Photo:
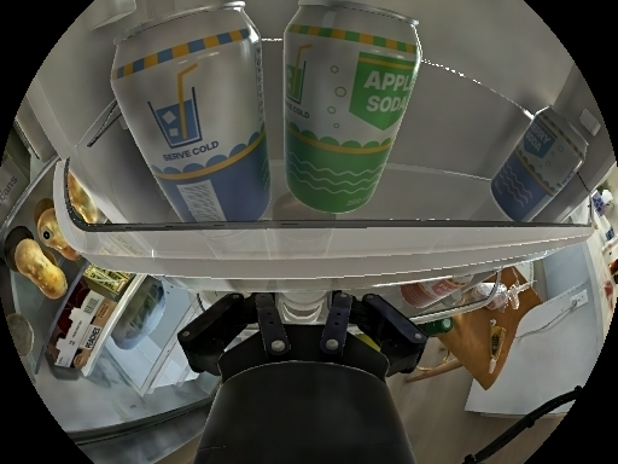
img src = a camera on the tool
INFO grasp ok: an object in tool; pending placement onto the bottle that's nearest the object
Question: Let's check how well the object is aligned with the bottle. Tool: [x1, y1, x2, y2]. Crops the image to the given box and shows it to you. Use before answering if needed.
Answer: [260, 230, 390, 360]
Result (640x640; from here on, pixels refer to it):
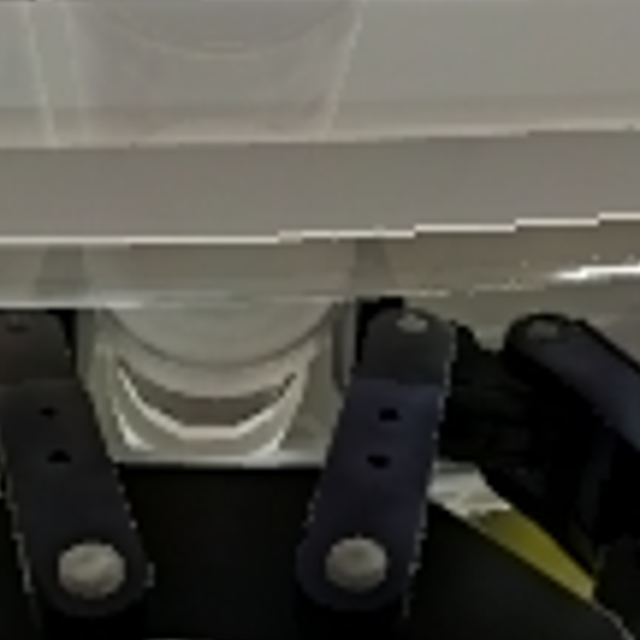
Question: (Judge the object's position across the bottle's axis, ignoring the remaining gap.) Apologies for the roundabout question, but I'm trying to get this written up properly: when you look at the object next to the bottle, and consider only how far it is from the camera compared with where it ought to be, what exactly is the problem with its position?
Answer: It's too far from the camera
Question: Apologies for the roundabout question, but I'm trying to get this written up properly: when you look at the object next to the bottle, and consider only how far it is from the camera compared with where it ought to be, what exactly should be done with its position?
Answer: Move it closer to the camera
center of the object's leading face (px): [216, 276]
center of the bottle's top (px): [210, 336]
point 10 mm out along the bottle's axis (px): [211, 322]
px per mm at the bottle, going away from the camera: 4.8
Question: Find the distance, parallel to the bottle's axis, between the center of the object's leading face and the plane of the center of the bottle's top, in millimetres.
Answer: Hard to tell from this far: about 20 to 43 mm. A closer look would settle it.
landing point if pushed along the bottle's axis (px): [210, 324]
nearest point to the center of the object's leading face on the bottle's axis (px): [215, 290]
